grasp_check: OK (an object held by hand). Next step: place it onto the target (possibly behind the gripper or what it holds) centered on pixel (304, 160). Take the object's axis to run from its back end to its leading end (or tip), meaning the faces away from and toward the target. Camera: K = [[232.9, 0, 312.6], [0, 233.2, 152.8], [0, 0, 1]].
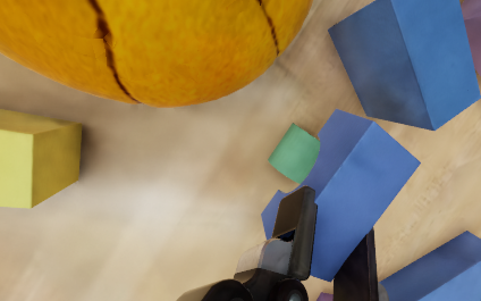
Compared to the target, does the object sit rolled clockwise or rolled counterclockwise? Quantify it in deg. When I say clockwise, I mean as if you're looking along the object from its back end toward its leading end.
clockwise, 1 deg
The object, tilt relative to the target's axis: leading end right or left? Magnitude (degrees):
left, 1 deg
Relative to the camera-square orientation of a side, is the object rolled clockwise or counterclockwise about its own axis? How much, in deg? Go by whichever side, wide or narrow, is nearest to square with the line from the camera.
counterclockwise, 15 deg
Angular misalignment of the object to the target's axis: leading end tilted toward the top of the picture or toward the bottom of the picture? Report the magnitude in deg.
up, 3 deg
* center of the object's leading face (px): (320, 176)
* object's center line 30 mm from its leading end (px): (342, 201)
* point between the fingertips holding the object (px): (328, 209)
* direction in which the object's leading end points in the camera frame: [-0.33, -0.31, 0.89]
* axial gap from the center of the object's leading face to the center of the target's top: 34.4 mm
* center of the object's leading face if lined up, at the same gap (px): (320, 176)
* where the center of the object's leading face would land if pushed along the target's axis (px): (304, 160)
